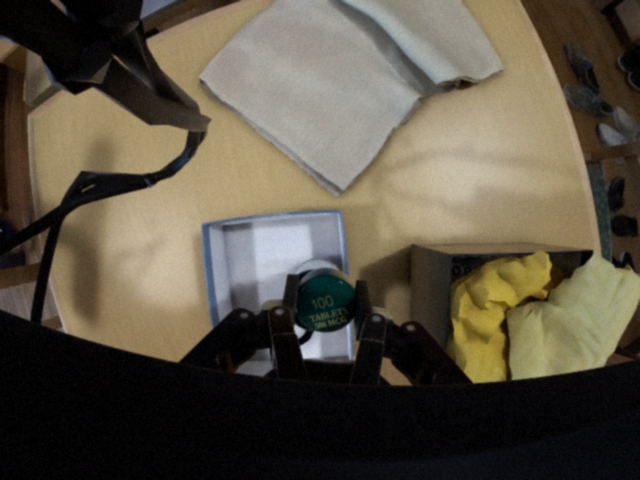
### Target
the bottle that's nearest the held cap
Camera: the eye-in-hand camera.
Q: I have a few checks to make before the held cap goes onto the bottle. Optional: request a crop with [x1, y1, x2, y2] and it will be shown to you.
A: [250, 240, 380, 370]
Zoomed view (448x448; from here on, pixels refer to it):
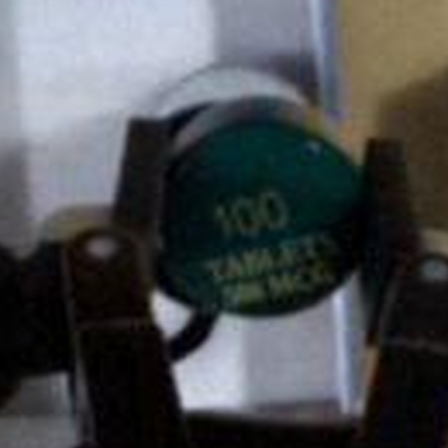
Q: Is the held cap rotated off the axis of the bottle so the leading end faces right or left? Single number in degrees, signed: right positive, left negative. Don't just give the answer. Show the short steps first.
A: Leading end at (261, 189)
10 mm back along its center line: (261, 210)
If it were straight, that would be at (261, 201)
The difference has a component of 0.5 px right
At about 5.38 px/mm, that's 0.5 / 5.38 = 0.1 mm
Its tail end leans asin(0.1 / 10) = 1° that way, so its leading end points left
Answer: -1
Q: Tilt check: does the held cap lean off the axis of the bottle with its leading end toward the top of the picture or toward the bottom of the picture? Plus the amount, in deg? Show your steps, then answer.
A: Leading end at (261, 189)
10 mm back along its center line: (261, 210)
If it were straight, that would be at (261, 201)
The difference has a component of 9.1 px toward the bottom of the picture
At about 5.19 px/mm, that's 9.1 / 5.19 = 1.8 mm
Its tail end leans asin(1.8 / 10) = 10° that way, so its leading end points toward the top of the picture
Answer: Up, 10 degrees
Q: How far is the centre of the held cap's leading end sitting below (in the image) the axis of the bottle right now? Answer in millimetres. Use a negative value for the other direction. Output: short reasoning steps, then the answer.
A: Leading end at (261, 189), bottle at (220, 241)
Gap along the axis ≈ 9.2 mm
Pushed straight on, it lands at (261, 179)
Its miss has a component of 62.5 px toward the top of the picture
Scale that way ≈ 4.73 px/mm
Offset = 62.5 / 4.73 = 13.2 mm
Answer: -13.2
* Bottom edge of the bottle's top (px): (220, 313)
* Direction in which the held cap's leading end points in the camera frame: [0.01, -0.23, 0.97]
